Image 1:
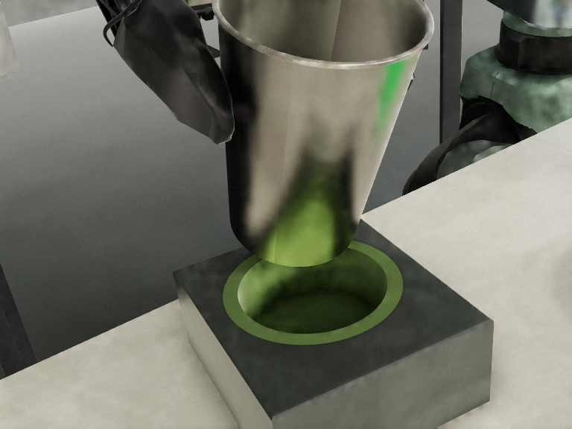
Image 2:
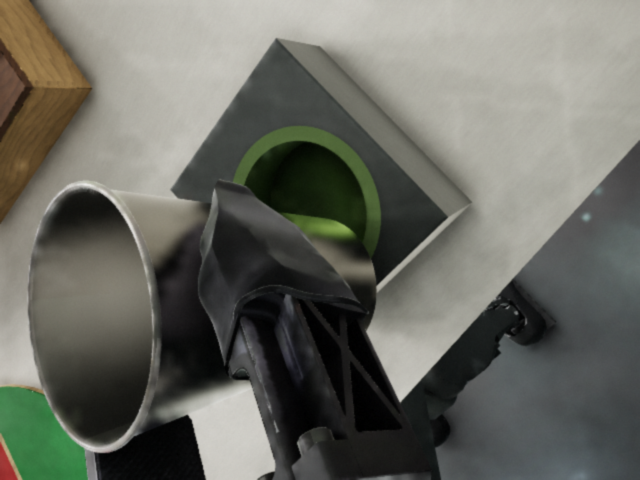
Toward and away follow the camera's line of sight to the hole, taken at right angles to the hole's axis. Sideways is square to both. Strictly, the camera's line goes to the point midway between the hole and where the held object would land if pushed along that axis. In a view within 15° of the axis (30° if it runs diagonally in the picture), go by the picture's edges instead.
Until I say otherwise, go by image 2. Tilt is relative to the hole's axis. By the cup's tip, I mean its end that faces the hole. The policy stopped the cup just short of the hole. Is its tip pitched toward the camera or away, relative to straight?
Its tip is pitched toward the camera.
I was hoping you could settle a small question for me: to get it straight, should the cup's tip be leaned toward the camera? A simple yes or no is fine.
No
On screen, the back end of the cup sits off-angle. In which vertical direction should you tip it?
Down
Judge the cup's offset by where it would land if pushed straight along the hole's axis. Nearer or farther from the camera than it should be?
nearer
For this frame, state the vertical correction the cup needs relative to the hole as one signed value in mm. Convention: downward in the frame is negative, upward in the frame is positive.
+25.7 mm
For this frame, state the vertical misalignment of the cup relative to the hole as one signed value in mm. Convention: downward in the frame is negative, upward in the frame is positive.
-25.7 mm
